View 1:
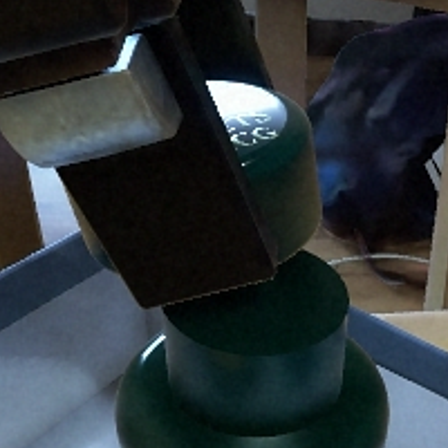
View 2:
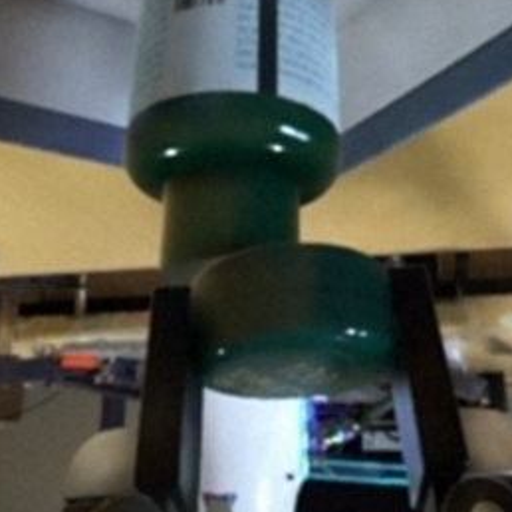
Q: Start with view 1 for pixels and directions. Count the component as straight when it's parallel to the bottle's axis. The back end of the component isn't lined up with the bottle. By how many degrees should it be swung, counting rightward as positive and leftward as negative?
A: +9.7°
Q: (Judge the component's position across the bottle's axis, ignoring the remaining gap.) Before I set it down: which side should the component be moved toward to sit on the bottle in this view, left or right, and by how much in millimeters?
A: Right, 7.6 millimeters
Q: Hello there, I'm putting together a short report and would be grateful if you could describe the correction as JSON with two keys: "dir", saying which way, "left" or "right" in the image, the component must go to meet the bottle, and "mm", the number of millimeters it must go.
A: {"dir": "right", "mm": 7.6}
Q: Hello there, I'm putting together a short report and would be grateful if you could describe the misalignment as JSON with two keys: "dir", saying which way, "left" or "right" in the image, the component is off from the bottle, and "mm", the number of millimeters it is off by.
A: {"dir": "left", "mm": 7.6}
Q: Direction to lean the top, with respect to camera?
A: Toward the camera.
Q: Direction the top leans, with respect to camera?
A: Away from the camera.
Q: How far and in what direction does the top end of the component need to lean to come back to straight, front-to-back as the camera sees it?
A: 5.1° toward the camera
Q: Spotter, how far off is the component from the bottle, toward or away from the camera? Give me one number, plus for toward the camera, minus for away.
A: -14.0 mm
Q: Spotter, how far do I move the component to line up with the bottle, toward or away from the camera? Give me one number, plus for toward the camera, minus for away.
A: +14.0 mm
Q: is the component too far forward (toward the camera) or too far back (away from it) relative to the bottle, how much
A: too far back, 14.0 mm
